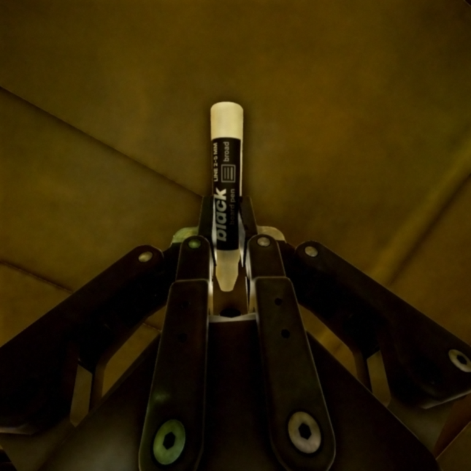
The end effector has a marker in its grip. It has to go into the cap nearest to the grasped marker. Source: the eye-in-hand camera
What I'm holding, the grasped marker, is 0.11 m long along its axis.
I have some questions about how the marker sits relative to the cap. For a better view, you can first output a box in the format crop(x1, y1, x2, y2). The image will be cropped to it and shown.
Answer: crop(150, 200, 310, 360)
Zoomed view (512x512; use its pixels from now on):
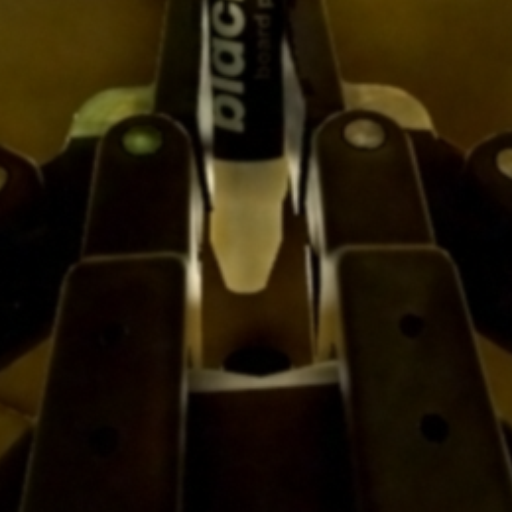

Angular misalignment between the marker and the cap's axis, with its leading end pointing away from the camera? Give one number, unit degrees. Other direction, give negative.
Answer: 0.3

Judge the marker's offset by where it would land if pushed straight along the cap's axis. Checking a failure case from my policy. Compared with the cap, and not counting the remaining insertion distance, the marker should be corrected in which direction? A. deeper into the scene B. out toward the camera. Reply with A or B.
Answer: A

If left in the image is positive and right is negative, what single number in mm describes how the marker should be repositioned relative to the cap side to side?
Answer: -2.4 mm

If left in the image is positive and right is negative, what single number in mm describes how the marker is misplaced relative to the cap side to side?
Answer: +2.4 mm

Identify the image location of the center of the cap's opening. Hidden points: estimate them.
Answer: (257, 365)

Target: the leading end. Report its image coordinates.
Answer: (245, 284)

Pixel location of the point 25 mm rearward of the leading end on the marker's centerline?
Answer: (246, 168)

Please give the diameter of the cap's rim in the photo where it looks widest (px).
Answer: 68

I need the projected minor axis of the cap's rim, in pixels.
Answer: 37

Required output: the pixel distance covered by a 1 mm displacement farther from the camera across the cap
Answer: 2.5

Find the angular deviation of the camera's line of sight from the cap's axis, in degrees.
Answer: 58.9

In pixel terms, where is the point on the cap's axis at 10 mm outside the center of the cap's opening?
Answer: (257, 322)

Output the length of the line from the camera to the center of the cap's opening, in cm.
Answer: 15.2 cm

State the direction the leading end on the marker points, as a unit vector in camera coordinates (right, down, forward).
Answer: [-0.01, 0.98, 0.18]

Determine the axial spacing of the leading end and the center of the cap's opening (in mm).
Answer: 19.5
